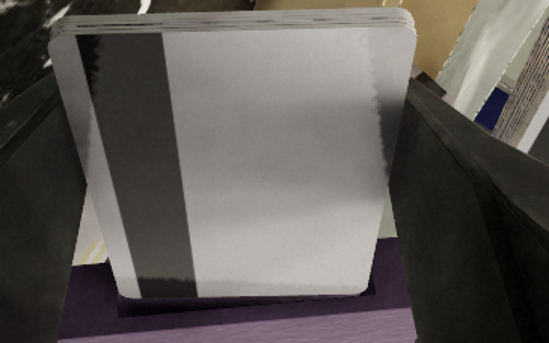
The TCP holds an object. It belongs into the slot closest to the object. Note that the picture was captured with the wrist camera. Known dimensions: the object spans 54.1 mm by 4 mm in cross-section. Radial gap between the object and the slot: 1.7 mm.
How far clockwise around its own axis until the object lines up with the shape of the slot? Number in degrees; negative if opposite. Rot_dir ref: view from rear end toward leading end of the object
-4

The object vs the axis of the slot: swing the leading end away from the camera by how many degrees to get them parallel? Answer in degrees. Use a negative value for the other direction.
7

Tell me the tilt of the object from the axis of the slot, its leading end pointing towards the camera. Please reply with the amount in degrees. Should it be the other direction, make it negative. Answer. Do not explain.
7

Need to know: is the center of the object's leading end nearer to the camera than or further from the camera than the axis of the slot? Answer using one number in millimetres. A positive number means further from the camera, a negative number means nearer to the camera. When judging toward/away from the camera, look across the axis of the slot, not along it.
0

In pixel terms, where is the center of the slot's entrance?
[246, 289]

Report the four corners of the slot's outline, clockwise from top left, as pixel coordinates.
[117, 284], [370, 261], [376, 294], [117, 318]

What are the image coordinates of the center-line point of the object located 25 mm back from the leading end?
[240, 231]

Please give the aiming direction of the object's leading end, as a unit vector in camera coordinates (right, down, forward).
[0.03, 0.71, 0.71]

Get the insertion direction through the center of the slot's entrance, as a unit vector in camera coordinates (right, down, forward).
[0.03, 0.61, 0.79]

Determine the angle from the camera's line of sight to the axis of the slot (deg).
18

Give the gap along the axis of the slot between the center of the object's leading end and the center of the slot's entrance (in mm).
2

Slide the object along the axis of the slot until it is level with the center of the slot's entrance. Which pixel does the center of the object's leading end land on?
[243, 290]

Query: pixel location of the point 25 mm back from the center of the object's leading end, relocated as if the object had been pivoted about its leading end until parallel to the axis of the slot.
[241, 246]

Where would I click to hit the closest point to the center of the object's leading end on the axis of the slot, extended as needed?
[246, 287]
